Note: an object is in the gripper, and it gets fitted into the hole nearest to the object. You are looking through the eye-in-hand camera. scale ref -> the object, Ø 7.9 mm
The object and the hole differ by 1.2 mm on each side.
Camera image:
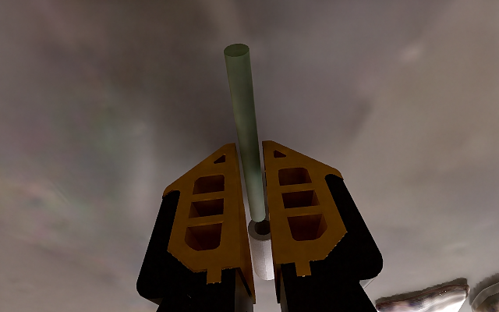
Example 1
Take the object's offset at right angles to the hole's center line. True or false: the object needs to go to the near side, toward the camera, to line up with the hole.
False

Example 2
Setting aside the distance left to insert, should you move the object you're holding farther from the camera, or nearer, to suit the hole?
Farther

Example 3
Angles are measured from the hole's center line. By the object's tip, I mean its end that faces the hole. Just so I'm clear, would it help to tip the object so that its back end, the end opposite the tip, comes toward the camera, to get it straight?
No

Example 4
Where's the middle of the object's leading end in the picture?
(258, 215)

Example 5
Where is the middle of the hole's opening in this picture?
(263, 227)

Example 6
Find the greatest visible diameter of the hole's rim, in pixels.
19

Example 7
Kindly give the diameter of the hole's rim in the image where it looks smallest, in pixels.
15

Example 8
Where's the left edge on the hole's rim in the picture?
(254, 228)

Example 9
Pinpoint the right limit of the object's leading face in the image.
(265, 214)

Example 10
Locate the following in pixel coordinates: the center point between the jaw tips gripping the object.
(249, 150)

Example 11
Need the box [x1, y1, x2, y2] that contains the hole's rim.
[254, 219, 272, 235]

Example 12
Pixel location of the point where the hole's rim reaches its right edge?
(272, 226)

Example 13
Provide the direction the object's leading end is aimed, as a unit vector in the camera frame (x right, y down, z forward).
[0.09, 0.67, 0.74]

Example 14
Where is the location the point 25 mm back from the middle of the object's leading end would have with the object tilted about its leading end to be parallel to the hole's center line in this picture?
(254, 183)

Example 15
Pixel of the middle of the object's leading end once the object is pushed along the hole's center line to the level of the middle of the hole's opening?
(259, 230)
